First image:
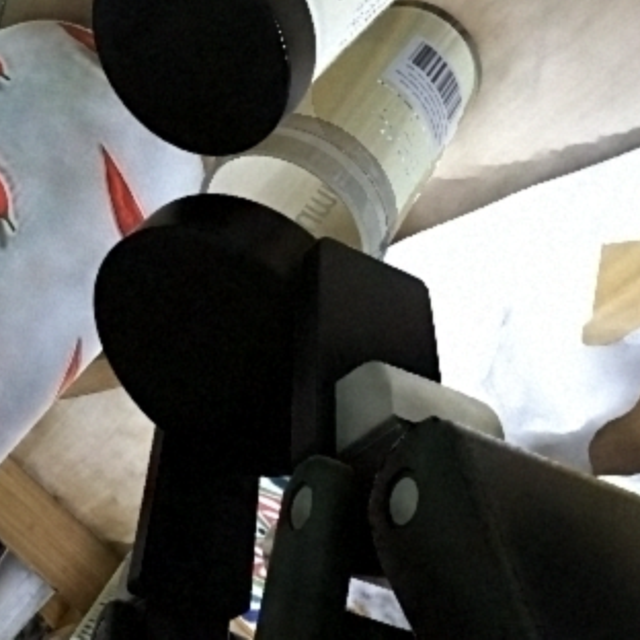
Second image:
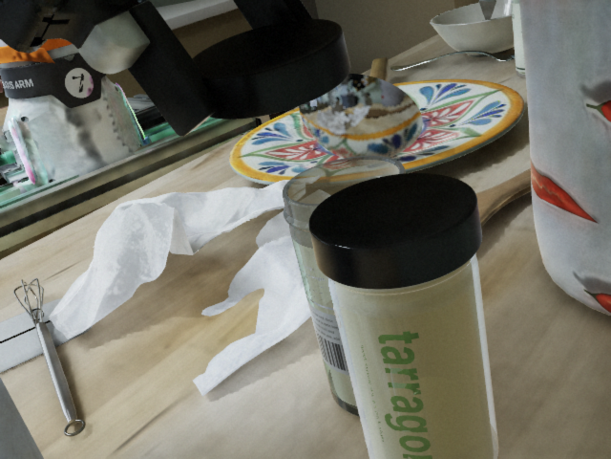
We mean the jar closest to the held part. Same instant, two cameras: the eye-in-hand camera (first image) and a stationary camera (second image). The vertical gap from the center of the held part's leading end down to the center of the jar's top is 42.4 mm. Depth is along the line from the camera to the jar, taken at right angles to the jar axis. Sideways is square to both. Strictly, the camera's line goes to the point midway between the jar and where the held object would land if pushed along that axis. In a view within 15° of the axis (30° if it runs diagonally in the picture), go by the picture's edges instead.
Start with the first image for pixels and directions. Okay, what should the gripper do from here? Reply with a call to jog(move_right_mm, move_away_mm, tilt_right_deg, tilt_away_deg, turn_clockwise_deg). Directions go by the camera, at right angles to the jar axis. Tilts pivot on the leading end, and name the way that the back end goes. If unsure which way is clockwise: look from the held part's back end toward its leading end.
jog(-5.4, 19.8, 3, 7, 0)
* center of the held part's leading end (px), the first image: [243, 319]
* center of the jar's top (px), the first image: [278, 232]
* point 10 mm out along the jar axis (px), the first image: [259, 256]
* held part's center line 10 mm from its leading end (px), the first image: [216, 350]
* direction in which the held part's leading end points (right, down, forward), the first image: [0.51, -0.42, 0.75]
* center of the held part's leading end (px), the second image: [273, 84]
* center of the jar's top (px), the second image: [342, 178]
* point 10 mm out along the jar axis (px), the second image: [337, 153]
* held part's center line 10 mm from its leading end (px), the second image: [265, 55]
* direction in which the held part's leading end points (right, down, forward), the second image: [0.23, 0.82, 0.53]
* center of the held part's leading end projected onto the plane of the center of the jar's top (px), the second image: [301, 200]
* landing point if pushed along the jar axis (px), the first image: [334, 198]
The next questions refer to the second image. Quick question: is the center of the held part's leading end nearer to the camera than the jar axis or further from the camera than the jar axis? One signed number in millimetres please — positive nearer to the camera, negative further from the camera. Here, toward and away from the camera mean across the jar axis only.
12.1
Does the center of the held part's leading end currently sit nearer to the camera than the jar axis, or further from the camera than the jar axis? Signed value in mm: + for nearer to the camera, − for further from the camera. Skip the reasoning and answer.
12.1
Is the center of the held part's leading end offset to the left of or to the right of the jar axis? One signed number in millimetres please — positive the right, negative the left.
-16.5
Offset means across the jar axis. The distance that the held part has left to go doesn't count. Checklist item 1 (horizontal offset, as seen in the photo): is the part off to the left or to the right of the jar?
Left
